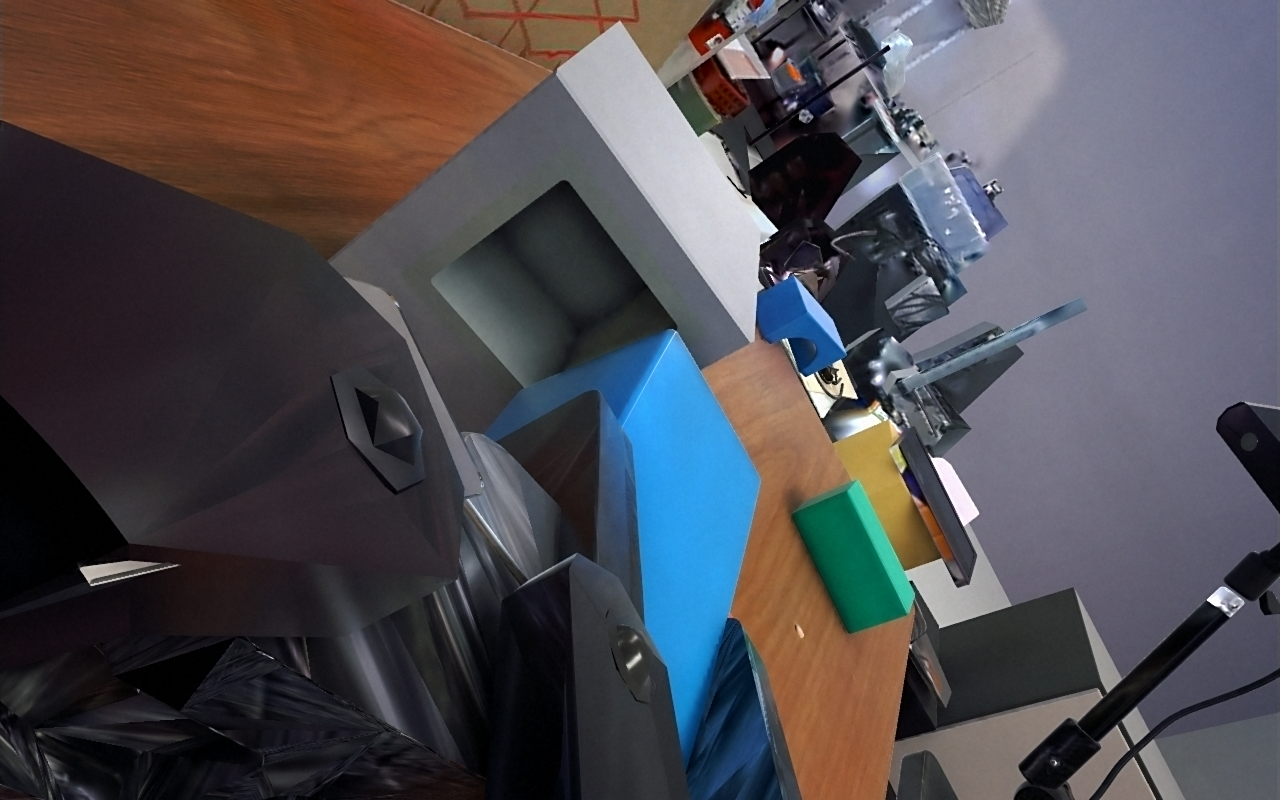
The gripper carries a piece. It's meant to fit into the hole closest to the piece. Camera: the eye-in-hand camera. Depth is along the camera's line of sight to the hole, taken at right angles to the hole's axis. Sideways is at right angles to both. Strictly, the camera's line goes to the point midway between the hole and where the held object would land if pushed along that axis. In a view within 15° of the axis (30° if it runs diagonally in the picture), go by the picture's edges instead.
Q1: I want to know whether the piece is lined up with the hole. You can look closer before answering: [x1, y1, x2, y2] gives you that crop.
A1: [280, 30, 980, 730]
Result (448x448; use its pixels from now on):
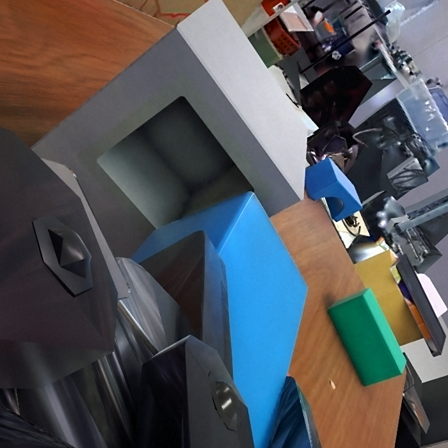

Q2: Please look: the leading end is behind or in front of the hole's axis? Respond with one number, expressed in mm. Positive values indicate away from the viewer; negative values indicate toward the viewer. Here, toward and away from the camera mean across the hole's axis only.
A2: 6.5

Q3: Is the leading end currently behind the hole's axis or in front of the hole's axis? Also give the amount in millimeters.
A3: behind, 6.5 mm

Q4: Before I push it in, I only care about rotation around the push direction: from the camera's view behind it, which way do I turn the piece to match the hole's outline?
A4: Counterclockwise

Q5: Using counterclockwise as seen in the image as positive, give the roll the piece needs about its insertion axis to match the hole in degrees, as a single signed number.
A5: 6

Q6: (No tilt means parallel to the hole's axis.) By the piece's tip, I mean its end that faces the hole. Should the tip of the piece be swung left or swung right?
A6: It should be swung left.

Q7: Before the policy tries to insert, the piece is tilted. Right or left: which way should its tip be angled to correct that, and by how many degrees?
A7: Left, 7 degrees

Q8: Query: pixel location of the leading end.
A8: [230, 257]

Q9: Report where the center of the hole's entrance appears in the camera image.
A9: [174, 175]

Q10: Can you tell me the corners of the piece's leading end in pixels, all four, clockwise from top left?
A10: [152, 228], [253, 187], [310, 288], [211, 315]

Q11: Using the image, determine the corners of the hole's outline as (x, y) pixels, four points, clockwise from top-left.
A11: [94, 160], [182, 94], [256, 191], [168, 242]

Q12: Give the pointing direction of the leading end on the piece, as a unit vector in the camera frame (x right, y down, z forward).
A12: [0.28, -0.52, 0.81]

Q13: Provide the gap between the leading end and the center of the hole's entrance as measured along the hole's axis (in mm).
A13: 15.4 mm

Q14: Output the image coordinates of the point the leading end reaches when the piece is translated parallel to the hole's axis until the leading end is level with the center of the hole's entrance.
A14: [239, 224]
